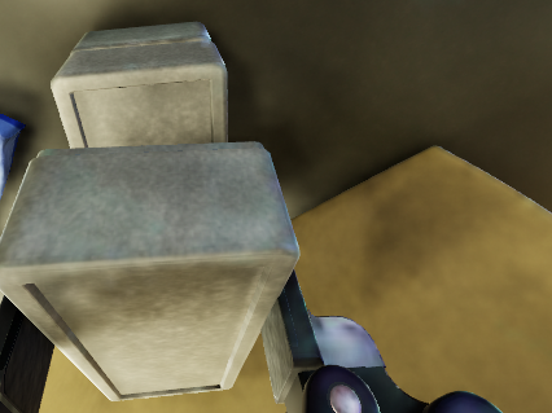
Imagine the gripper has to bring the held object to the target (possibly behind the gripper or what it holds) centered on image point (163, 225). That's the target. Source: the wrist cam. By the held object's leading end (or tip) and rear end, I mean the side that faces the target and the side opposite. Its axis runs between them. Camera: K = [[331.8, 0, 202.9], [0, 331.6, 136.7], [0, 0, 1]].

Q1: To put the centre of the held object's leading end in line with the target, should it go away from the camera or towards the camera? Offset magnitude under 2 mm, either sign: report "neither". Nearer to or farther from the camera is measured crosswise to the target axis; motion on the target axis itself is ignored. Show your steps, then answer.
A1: Leading end at (165, 266), target at (163, 225)
Gap along the axis ≈ 16.2 mm
Pushed straight on, it lands at (164, 231)
Its miss has a component of 6.9 px away from the camera
Scale that way ≈ 1.8 px/mm
Offset = 6.9 / 1.8 = 3.8 mm
Final answer: Towards
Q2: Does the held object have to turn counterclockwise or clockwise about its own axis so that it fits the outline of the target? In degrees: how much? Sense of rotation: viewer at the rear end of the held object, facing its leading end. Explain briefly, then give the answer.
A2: Across its leading end, its midline runs from (92, 271) to (235, 261)
Matched to the target, that would run from (93, 273) to (236, 259)
So it's rolled about 4° clockwise
Final answer: 4° counterclockwise
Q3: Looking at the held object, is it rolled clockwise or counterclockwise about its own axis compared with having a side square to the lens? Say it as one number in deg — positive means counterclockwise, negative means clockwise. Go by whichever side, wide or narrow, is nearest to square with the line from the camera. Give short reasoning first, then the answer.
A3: Across its leading end, its midline runs from (92, 271) to (235, 261)
Square to the camera, that would run from (91, 269) to (235, 262)
So it's rolled about 2° counterclockwise
Final answer: +2
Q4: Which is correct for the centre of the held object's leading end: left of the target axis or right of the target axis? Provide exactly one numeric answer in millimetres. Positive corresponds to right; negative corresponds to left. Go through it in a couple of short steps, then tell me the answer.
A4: Leading end at (165, 266), target at (163, 225)
Gap along the axis ≈ 16.2 mm
Pushed straight on, it lands at (164, 231)
Its miss has a component of 0.9 px right
Scale that way ≈ 2.55 px/mm
Offset = 0.9 / 2.55 = 0.4 mm
Final answer: +0.4
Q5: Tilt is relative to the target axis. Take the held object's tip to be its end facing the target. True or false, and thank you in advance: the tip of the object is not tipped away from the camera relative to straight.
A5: True
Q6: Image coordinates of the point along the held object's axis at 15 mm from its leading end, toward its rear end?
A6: (165, 311)
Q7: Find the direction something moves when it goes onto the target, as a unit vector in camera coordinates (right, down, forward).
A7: [-0.11, -0.52, 0.85]
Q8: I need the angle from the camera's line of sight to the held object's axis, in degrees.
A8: 65
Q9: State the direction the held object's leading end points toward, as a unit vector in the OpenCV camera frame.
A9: [-0.09, -0.70, 0.71]
